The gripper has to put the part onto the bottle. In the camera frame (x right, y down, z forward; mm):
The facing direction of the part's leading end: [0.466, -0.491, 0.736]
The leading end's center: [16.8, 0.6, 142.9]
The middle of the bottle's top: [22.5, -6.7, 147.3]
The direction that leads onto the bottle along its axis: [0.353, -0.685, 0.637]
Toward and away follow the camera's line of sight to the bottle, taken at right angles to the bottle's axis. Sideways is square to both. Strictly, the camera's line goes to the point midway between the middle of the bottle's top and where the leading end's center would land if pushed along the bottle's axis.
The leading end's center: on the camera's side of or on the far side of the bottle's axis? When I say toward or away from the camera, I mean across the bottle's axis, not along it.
far side
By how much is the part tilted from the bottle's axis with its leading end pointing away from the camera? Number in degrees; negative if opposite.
11
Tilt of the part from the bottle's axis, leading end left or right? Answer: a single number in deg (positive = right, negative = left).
9
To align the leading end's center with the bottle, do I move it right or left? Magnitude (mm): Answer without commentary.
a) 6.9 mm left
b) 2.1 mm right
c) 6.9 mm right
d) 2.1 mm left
b
